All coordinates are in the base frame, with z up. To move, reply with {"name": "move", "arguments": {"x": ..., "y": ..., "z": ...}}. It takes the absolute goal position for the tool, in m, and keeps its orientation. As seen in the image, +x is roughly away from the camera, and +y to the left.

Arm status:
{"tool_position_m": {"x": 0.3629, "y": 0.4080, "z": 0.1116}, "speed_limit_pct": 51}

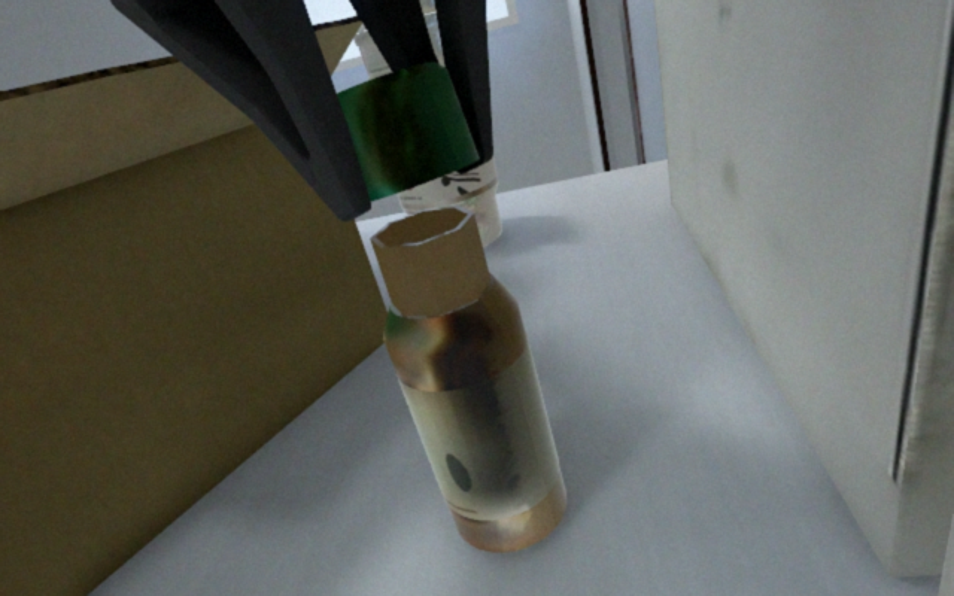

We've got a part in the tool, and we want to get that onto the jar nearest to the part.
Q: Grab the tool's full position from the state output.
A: {"x": 0.3629, "y": 0.4080, "z": 0.1116}
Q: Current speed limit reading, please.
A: 51%
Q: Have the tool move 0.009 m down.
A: {"name": "move", "arguments": {"x": 0.3629, "y": 0.4080, "z": 0.1026}}
